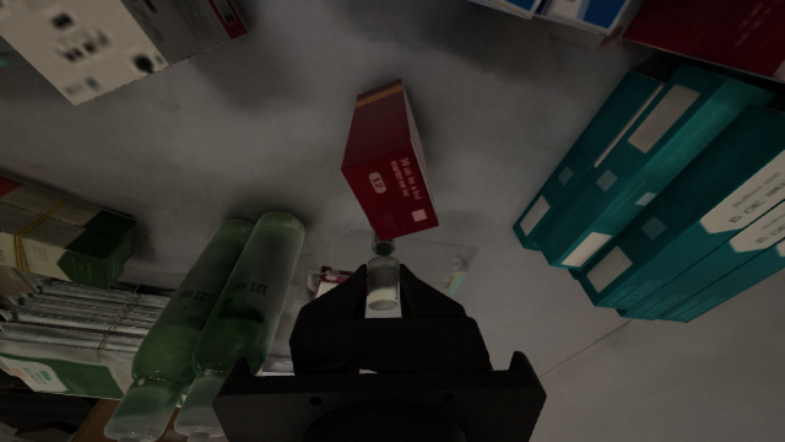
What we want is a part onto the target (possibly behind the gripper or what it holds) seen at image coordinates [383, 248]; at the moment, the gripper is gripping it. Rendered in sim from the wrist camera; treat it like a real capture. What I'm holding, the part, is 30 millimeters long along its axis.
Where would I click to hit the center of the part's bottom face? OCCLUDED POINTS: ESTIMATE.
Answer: (383, 262)

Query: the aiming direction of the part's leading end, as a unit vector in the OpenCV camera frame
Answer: [-0.01, -0.79, 0.61]

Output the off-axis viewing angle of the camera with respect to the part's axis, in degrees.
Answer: 61°

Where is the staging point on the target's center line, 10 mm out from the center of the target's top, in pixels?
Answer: (383, 259)

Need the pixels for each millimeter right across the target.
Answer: 1.4

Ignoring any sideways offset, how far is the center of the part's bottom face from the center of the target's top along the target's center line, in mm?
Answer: 15.5 mm

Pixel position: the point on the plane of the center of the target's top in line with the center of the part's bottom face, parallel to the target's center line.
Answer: (383, 246)

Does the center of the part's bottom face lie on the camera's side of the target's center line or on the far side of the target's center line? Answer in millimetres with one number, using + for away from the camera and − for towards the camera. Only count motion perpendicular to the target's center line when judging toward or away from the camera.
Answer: -2.8

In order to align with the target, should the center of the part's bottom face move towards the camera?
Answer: No

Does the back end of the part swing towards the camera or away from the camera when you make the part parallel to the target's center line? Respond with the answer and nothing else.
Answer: Towards
